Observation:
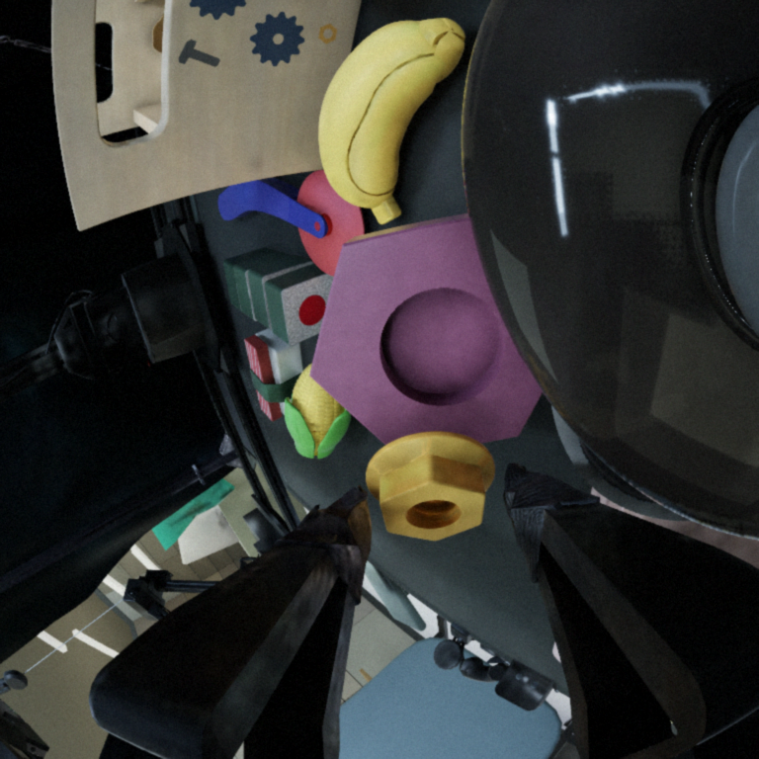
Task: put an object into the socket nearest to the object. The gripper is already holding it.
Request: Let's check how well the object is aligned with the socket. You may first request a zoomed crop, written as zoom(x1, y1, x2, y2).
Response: zoom(200, 240, 580, 620)
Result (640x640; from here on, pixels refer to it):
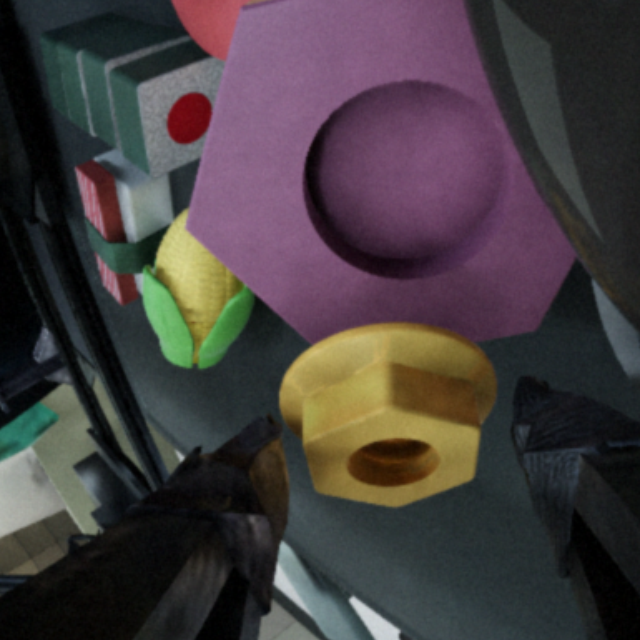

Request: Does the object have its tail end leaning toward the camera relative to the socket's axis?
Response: No

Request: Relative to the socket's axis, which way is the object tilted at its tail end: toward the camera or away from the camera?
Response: Away

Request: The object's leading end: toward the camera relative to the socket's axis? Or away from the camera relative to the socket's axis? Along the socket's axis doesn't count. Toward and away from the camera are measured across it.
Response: Away

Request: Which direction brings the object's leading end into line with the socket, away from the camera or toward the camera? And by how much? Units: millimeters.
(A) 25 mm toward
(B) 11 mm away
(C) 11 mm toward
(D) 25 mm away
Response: A

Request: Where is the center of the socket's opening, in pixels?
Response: [410, 186]

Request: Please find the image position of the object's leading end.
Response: [388, 395]

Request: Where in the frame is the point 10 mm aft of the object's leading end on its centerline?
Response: [392, 447]

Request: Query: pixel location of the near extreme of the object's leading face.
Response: [375, 321]

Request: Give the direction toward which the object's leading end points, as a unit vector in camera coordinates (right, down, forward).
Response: [0.03, -0.61, 0.79]

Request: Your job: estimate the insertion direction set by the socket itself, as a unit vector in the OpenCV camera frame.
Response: [0.06, -0.44, 0.89]

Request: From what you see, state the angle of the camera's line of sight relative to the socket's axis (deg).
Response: 23°

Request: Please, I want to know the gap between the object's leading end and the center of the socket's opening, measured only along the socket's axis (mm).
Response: 23 mm

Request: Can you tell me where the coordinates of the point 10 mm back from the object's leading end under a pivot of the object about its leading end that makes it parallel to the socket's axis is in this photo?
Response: [391, 439]

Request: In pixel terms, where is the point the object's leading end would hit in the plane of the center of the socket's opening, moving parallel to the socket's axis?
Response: [382, 316]
